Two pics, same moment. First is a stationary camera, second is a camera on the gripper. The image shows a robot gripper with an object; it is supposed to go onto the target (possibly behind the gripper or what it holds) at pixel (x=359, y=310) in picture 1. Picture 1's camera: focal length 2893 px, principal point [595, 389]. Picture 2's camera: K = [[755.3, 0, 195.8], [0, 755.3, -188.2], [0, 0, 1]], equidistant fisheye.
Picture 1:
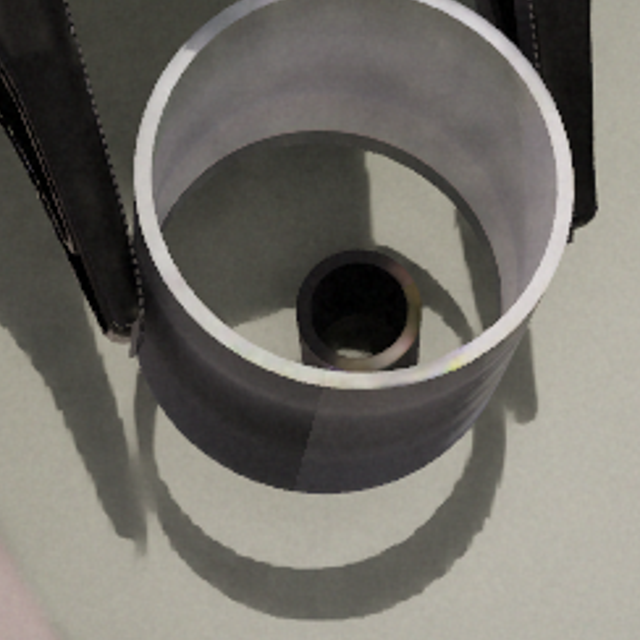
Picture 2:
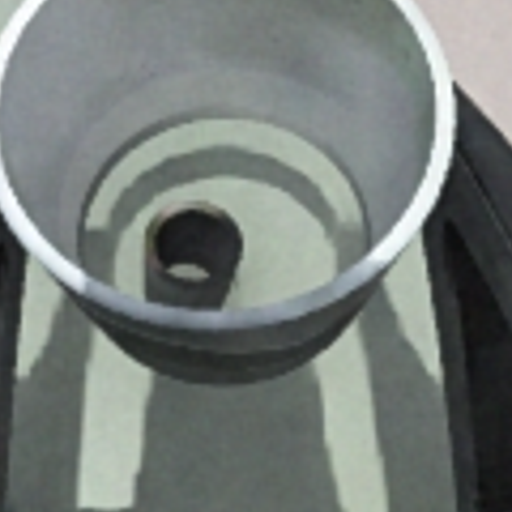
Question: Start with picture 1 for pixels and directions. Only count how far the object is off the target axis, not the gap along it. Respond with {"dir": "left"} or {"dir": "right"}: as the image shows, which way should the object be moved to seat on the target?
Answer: {"dir": "right"}
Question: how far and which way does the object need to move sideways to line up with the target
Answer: 5.2 mm right
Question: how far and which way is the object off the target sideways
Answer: 5.2 mm left
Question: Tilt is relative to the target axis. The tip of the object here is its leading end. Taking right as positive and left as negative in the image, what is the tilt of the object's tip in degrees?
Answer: -5°
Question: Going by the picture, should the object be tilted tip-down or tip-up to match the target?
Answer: tip-up
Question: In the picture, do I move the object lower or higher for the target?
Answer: Move it higher in the picture.
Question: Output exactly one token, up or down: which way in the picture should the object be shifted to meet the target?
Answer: up
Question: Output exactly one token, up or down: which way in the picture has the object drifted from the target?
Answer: down
